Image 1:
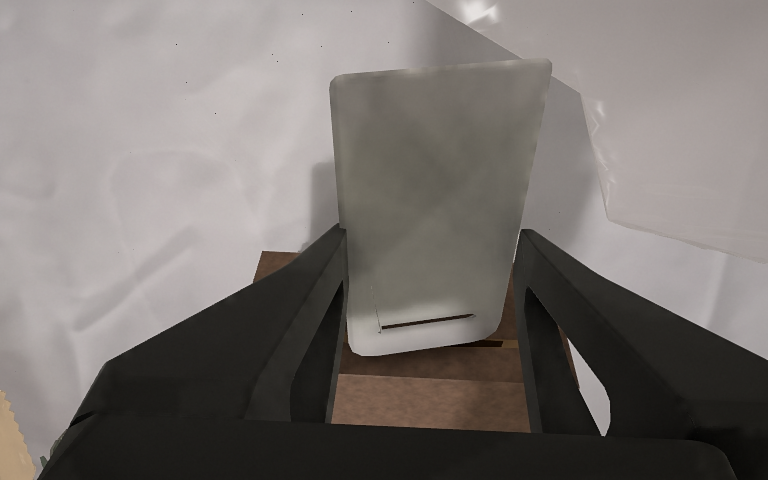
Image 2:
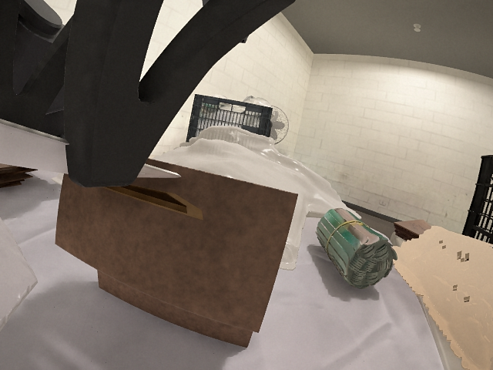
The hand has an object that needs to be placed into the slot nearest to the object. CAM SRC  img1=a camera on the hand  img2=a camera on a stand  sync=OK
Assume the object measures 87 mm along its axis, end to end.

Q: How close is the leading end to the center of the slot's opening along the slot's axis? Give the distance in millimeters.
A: 3.1 mm
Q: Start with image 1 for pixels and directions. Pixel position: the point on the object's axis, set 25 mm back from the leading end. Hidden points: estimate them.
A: [429, 291]
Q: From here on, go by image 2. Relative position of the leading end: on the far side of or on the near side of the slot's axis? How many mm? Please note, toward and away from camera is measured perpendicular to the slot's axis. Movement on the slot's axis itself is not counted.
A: Near side, 1.3 mm
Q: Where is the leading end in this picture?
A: [132, 176]
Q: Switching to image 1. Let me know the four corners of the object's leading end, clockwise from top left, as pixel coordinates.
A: [363, 357], [483, 340], [483, 342], [364, 359]
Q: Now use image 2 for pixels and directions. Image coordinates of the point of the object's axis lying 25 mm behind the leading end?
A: [83, 167]
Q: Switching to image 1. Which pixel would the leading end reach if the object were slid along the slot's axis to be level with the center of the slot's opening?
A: [423, 356]
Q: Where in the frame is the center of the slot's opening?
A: [425, 343]
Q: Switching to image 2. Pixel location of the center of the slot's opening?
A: [132, 189]
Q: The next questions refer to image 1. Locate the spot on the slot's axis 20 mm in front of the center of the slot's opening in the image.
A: [430, 297]
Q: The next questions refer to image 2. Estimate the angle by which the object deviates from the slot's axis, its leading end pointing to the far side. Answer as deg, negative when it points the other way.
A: 1
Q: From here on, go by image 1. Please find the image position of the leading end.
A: [424, 349]
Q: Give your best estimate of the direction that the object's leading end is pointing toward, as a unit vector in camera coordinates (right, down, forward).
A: [0.00, 0.74, 0.67]
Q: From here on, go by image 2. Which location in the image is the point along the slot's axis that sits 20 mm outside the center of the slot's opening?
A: [96, 187]
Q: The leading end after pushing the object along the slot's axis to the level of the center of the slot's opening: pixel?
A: [136, 177]
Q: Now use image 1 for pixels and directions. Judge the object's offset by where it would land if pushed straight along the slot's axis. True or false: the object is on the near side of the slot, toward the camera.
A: True
